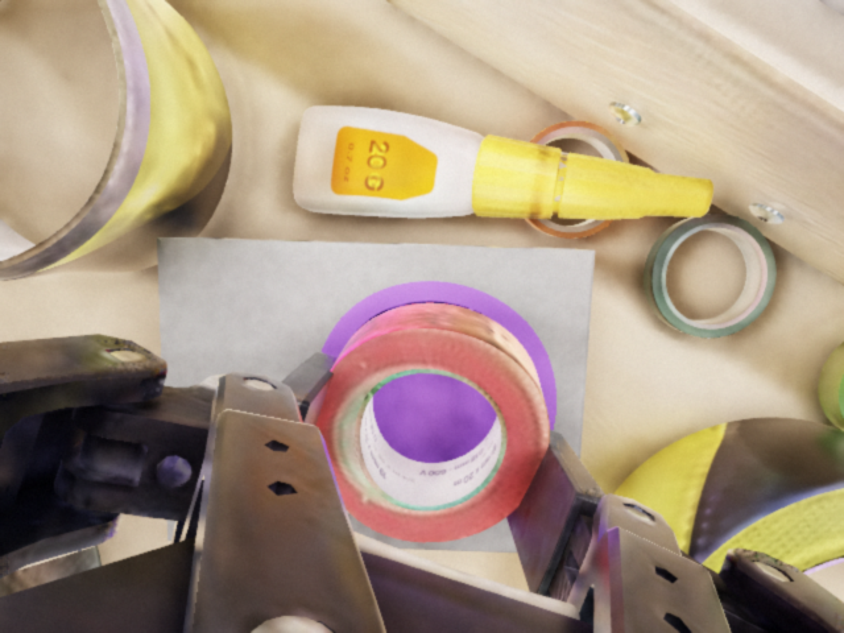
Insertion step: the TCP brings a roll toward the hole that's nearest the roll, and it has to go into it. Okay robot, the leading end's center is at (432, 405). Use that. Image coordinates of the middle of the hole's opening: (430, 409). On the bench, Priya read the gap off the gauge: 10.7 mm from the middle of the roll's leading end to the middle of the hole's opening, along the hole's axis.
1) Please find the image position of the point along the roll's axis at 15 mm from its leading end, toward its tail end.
(428, 438)

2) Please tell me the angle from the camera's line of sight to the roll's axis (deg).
28.1°

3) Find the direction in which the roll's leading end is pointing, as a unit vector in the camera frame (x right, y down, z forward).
[0.08, -0.32, 0.94]

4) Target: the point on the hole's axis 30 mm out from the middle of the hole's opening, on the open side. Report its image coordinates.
(430, 453)

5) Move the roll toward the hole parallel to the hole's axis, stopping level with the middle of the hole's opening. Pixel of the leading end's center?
(432, 393)

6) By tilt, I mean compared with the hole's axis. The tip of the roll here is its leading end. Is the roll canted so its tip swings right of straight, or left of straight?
Right

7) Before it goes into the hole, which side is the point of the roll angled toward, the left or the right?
It's angled toward the right.

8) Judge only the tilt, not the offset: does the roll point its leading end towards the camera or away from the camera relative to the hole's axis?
Towards

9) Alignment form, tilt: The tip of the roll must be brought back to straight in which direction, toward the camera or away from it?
The tip must be brought back 10.9° away from the camera.

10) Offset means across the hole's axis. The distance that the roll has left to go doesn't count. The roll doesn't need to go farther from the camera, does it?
Yes, it does.

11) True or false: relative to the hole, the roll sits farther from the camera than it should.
False
